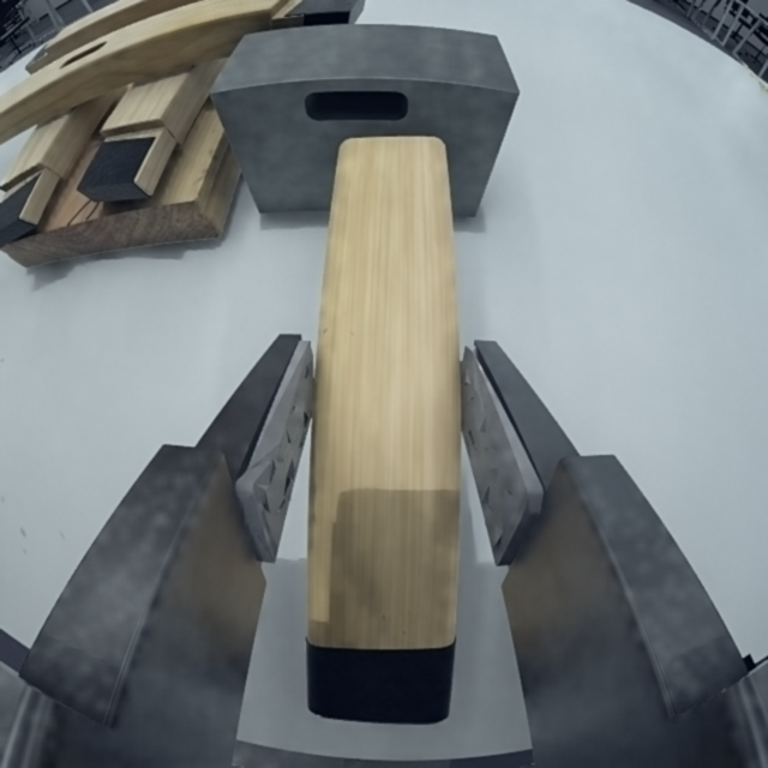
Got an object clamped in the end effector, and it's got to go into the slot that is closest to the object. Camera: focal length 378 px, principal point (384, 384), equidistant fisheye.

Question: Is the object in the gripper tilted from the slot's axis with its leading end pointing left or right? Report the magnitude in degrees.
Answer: 0 deg
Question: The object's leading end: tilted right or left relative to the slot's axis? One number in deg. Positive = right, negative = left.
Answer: 0
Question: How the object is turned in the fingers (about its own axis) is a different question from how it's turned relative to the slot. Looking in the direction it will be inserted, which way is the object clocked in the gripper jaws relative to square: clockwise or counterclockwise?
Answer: Counterclockwise
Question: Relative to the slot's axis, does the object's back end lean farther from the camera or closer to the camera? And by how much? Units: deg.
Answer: 1 deg closer
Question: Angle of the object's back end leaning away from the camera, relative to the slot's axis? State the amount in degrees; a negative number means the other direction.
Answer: -1
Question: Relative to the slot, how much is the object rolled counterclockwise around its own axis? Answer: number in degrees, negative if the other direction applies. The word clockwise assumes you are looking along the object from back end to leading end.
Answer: 4
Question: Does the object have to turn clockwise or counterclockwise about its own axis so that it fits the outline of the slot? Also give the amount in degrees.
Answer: 4 deg clockwise
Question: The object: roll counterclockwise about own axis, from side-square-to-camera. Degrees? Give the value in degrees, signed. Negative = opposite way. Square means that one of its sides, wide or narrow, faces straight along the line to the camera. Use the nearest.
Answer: 3
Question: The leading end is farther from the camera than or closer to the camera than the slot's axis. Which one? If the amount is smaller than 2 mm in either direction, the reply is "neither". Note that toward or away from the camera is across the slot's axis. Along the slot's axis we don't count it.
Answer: Farther
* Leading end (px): (392, 147)
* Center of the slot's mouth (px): (356, 105)
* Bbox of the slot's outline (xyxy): [304, 90, 408, 120]
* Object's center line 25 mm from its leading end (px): (391, 214)
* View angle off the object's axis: 41 deg
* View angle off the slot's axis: 36 deg
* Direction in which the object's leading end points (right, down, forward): [0.03, -0.97, 0.23]
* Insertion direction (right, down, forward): [0.03, -0.98, 0.22]
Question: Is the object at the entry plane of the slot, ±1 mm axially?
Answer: No
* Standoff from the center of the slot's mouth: 13.9 mm
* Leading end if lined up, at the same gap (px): (352, 134)
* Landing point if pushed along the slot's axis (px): (393, 118)
